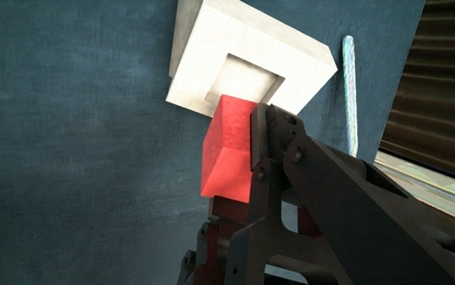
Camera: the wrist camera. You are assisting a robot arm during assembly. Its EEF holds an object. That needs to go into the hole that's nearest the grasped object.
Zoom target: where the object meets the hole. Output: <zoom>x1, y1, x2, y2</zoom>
<zoom>180, 0, 370, 190</zoom>
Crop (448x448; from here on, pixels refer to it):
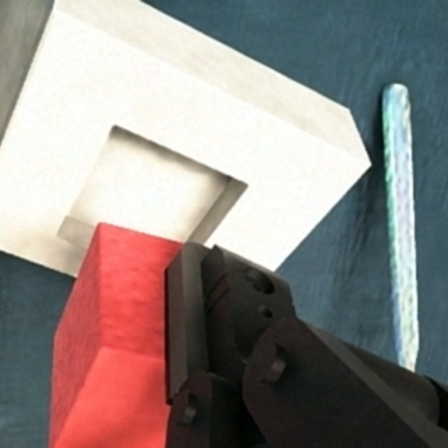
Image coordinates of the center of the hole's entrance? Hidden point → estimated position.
[147, 211]
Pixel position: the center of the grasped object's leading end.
[148, 300]
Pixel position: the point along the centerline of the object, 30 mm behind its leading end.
[159, 405]
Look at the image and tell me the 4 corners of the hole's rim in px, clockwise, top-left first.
[113, 123], [250, 184], [175, 282], [54, 236]
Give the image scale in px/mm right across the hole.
3.8
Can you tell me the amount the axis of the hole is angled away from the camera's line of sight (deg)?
37.6 degrees
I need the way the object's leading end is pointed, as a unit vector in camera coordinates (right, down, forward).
[-0.03, -0.72, 0.69]
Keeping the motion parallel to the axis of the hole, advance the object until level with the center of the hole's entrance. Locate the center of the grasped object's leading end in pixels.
[148, 210]
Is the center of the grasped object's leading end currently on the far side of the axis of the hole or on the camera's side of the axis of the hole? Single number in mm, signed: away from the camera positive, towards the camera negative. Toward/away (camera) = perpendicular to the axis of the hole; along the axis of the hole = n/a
-0.3
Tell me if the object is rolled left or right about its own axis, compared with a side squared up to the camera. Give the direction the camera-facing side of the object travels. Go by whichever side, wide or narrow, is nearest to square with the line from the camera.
right
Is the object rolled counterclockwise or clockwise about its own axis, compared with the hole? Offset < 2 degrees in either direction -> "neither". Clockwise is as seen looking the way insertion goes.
counterclockwise
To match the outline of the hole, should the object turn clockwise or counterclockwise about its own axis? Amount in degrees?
clockwise, 6.5 degrees
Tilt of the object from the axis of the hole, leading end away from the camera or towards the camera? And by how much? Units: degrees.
away, 2.5 degrees
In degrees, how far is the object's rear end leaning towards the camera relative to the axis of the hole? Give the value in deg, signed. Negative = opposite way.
2.5
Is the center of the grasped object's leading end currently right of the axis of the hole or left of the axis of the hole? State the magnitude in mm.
right, 0.1 mm
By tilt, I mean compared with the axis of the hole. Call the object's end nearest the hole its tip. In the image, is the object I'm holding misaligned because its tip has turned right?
No
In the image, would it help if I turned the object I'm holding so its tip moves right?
Yes
